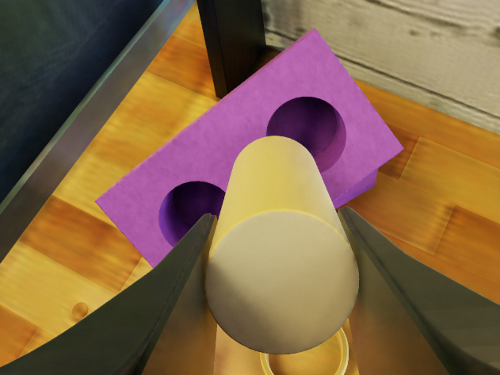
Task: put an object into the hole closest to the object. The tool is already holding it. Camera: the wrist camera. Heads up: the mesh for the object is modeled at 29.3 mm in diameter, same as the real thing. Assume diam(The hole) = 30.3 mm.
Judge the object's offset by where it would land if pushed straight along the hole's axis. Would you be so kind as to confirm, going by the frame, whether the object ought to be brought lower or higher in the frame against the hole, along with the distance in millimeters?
Higher, 10.2 mm
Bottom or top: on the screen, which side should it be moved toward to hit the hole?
top
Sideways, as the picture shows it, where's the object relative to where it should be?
Too far left
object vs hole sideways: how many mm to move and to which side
11.9 mm, right
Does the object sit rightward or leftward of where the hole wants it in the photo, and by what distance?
Leftward, 11.9 mm
